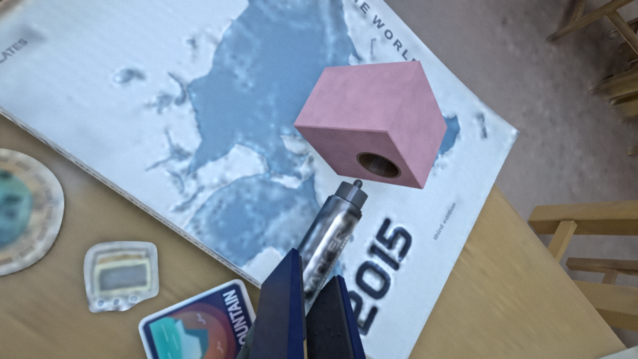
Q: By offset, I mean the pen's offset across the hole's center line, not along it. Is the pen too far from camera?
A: Yes
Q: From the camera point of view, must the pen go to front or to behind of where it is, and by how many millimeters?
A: To front, 8.5 mm
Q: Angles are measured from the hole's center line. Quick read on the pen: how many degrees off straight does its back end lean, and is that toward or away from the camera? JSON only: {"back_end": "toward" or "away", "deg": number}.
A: {"back_end": "away", "deg": 8}
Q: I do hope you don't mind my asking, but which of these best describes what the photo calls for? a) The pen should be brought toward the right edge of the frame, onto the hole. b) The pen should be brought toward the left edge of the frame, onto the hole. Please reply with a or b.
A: a
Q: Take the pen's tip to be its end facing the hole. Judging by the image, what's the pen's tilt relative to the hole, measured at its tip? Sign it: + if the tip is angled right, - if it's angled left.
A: 6°
